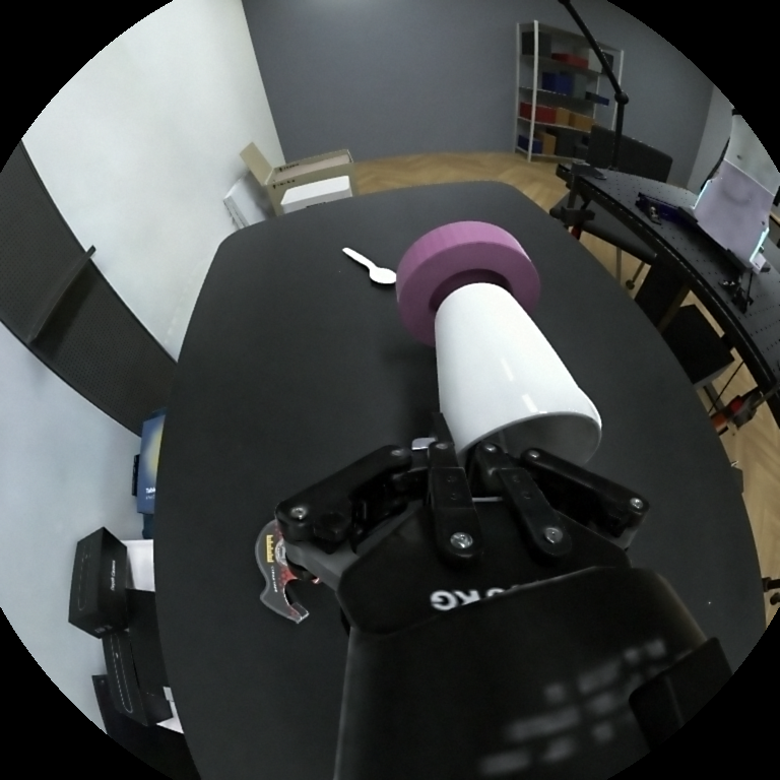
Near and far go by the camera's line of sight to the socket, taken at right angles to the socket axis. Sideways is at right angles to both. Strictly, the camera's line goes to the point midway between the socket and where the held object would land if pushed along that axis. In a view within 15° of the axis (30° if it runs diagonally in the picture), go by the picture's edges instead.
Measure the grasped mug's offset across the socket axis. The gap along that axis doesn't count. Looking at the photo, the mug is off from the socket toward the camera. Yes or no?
Yes

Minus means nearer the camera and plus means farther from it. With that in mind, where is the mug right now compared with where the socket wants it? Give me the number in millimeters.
-10.3 mm

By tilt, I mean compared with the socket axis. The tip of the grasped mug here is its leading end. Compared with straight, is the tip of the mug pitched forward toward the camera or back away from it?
The tip is pitched back away from the camera.
